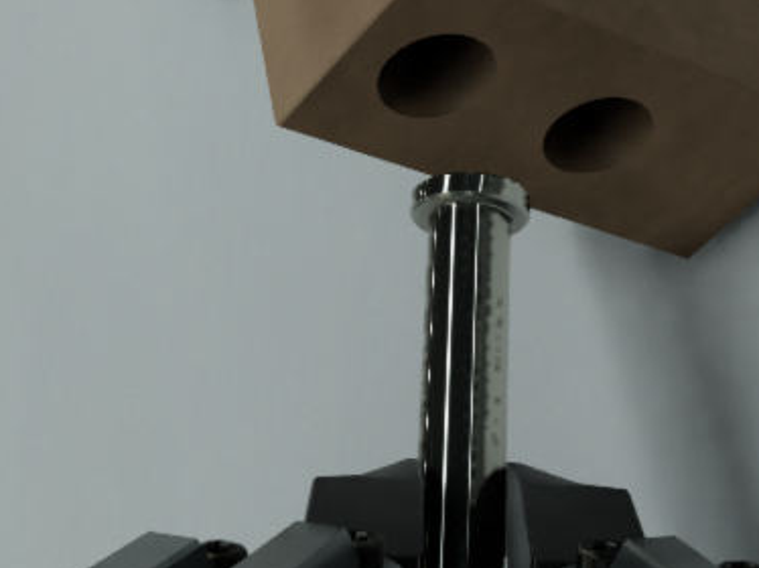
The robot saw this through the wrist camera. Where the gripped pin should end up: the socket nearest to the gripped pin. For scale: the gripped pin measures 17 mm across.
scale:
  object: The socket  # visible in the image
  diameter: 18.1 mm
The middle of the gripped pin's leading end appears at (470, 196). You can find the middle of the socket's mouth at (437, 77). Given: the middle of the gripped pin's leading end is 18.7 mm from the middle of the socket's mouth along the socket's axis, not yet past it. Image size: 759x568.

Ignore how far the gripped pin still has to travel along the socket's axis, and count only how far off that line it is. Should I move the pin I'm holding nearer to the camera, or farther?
I should move it nearer.

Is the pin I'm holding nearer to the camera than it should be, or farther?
It's farther than it should be.

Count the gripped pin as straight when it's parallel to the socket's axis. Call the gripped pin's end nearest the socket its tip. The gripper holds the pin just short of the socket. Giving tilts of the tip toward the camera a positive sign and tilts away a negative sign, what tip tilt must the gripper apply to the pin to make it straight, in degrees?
-11.1°

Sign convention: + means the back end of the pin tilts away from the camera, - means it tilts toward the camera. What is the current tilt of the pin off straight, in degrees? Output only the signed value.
+11.1

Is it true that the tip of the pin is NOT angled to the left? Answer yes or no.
yes

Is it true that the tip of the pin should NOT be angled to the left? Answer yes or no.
no

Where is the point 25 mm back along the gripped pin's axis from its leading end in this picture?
(465, 365)

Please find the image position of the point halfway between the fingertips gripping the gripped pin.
(462, 480)

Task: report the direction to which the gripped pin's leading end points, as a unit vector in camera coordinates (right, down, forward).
[0.03, -0.86, 0.51]

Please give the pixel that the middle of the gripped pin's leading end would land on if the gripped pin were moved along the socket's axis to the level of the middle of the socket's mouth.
(444, 99)
